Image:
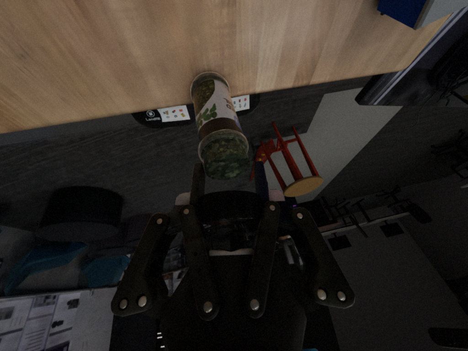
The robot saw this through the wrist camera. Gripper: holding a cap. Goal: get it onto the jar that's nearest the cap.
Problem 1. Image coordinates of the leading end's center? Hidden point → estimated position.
[229, 198]

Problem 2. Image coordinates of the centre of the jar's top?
[227, 168]

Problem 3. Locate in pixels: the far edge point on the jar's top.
[230, 179]

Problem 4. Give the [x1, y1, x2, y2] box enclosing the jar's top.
[205, 154, 249, 180]

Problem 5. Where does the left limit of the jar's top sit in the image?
[205, 173]

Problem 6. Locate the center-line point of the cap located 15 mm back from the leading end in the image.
[230, 216]

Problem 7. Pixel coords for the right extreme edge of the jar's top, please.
[250, 163]

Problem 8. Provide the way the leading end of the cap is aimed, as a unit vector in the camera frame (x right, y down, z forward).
[-0.05, -0.94, 0.34]

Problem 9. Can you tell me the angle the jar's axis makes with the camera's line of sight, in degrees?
57 deg

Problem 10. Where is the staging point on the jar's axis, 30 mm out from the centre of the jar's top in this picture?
[234, 198]

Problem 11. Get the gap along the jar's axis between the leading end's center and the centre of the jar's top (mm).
28.1 mm

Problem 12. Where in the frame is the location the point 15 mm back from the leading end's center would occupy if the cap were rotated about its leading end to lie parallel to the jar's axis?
[233, 215]

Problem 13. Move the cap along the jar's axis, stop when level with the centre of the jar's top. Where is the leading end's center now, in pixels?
[223, 170]

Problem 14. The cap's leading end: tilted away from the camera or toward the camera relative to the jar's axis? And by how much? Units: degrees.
toward, 10 deg

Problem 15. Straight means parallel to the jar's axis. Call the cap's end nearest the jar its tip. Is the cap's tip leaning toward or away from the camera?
It's leaning toward the camera.

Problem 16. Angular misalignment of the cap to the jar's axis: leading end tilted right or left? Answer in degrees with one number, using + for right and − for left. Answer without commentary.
+10

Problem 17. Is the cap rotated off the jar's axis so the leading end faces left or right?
right
